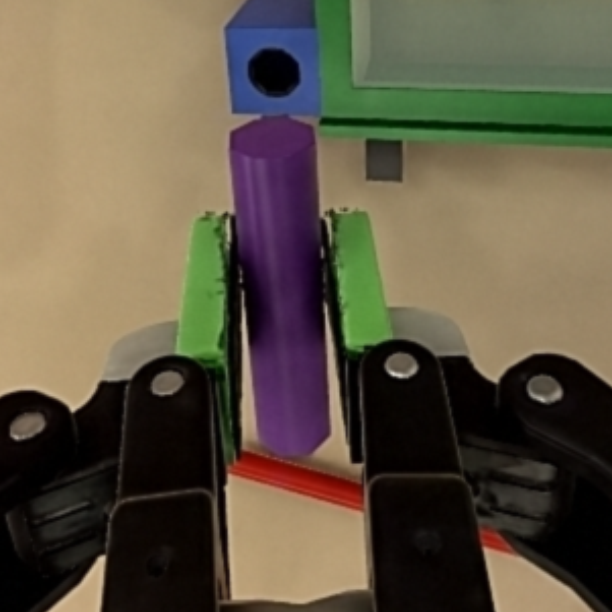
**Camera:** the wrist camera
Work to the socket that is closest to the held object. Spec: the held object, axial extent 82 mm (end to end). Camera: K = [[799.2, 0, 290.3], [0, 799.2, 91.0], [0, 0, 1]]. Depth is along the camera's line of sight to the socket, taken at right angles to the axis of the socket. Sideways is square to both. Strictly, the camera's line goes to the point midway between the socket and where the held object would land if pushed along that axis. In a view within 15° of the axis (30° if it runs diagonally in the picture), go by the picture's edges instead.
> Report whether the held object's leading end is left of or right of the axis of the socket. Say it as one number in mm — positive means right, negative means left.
+7.1

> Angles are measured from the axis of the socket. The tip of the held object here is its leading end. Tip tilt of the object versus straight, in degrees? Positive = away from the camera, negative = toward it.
+6°

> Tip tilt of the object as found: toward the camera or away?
As found, the tip is tilted 6° away from the camera.

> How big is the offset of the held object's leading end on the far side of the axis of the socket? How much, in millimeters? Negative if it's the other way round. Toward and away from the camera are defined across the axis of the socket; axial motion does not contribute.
+4.7

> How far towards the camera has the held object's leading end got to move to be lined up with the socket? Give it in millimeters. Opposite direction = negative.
+4.7

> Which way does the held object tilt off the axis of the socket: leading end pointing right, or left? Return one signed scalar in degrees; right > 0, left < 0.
-12

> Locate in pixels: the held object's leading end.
[275, 123]

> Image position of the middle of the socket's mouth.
[273, 72]

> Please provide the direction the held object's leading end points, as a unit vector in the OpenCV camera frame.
[-0.04, -0.40, 0.91]

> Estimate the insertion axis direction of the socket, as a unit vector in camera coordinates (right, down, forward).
[0.19, -0.40, 0.89]

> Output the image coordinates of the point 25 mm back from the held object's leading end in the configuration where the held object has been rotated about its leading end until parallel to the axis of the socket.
[254, 168]

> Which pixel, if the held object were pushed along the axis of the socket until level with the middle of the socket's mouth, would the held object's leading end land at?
[288, 96]

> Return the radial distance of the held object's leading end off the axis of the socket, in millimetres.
8.5
